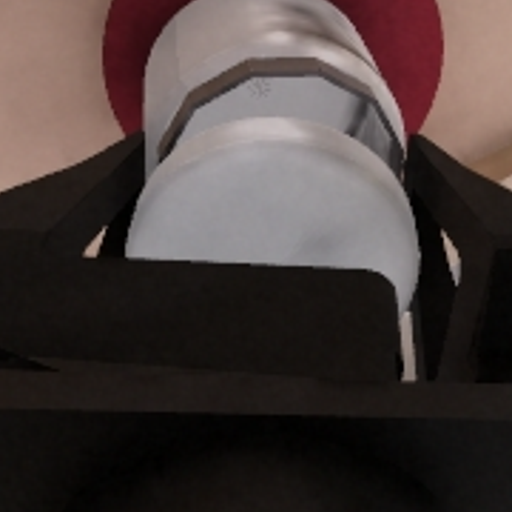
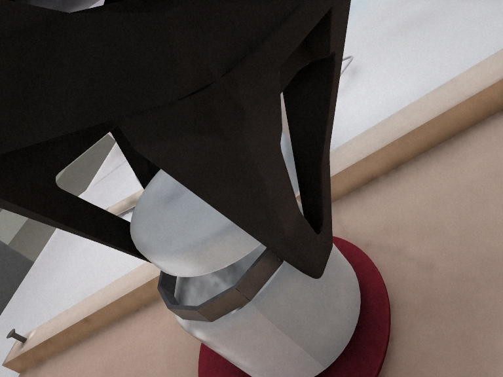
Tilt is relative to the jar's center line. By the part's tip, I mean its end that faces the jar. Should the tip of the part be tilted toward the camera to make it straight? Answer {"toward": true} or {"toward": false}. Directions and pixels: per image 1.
{"toward": true}

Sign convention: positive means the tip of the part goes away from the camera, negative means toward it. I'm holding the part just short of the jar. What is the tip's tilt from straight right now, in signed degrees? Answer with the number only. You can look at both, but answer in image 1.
3

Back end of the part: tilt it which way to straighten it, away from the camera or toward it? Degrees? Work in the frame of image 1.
Away from the camera, 3°

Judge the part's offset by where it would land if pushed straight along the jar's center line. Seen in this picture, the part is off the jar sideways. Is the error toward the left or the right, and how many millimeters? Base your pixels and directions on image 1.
Toward the left, 4.7 mm

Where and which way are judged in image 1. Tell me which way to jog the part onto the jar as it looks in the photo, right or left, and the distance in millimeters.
Right, 4.7 millimeters

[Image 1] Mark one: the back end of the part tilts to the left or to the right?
left

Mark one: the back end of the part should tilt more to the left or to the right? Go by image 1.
right

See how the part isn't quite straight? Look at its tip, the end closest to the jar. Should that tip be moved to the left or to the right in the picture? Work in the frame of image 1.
Left

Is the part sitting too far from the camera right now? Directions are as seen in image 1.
Yes

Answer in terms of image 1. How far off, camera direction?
9.7 mm too far from the camera.

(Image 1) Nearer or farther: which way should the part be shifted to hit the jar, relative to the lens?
Nearer
